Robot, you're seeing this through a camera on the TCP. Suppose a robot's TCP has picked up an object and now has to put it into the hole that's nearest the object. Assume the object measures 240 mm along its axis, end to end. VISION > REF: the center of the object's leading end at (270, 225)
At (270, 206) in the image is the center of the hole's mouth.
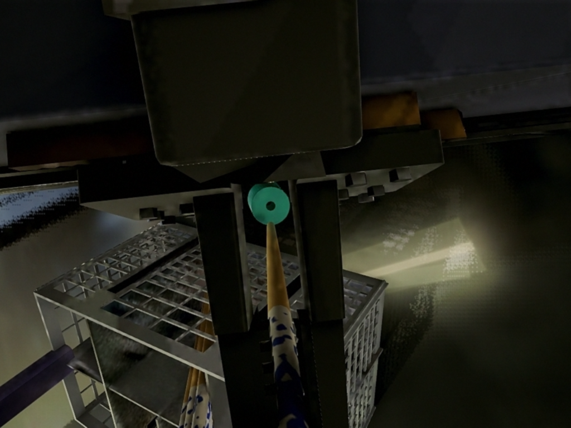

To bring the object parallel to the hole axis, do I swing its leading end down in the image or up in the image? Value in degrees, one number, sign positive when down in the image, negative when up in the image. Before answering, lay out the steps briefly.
Leading end at (270, 225)
50 mm back along its center line: (272, 244)
If it were straight, that would be at (281, 243)
The difference has a component of 0.4 px down in the image
At about 1.93 px/mm, that's 0.4 / 1.93 = 0.2 mm
Its rear end leans asin(0.2 / 50) = 0° that way
So: 0
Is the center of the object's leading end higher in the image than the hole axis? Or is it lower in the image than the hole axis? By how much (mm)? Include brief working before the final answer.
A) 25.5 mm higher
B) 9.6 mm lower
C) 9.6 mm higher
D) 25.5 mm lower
Leading end at (270, 225), hole at (270, 206)
Gap along the axis ≈ 14.3 mm
Pushed straight in, it lands at (268, 221)
Its miss has a component of 15.0 px down in the image
Scale that way ≈ 1.56 px/mm
Offset = 15.0 / 1.56 = 9.6 mm
So: B
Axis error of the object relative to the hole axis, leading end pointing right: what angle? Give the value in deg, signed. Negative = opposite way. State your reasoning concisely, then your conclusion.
Leading end at (270, 225)
50 mm back along its center line: (272, 244)
If it were straight, that would be at (281, 243)
The difference has a component of 8.9 px left
At about 1.97 px/mm, that's 8.9 / 1.97 = 4.5 mm
Its rear end leans asin(4.5 / 50) = 5° that way, so its leading end points right
So: 5
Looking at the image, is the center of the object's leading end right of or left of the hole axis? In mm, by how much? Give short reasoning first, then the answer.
Leading end at (270, 225), hole at (270, 206)
Gap along the axis ≈ 14.3 mm
Pushed straight in, it lands at (268, 221)
Its miss has a component of 2.6 px left
Scale that way ≈ 1.57 px/mm
Offset = 2.6 / 1.57 = 1.7 mm
So: left, 1.7 mm
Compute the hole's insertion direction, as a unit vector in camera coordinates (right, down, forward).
[-0.14, -0.16, 0.98]
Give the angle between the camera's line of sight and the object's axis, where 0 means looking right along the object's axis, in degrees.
11°
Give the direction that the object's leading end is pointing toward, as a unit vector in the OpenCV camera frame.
[-0.05, -0.17, 0.98]
